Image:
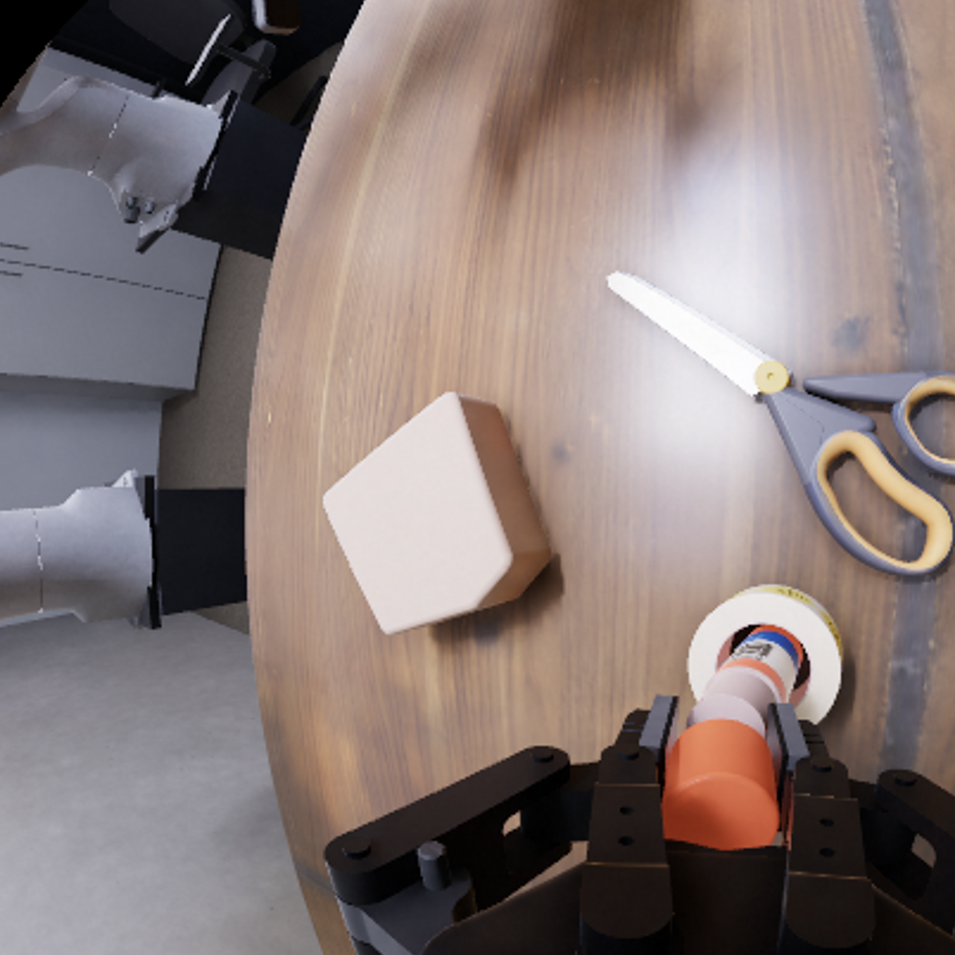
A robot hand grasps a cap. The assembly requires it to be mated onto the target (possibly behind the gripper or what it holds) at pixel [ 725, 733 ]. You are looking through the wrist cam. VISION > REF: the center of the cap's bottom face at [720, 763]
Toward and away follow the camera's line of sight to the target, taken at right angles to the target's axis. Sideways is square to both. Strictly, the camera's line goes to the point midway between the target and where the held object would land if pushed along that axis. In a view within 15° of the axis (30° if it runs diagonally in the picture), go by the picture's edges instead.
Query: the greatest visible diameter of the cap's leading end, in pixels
102
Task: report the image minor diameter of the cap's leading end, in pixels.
87
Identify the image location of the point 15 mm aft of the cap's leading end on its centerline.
[720, 793]
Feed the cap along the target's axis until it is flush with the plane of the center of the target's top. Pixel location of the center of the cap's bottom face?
[732, 743]
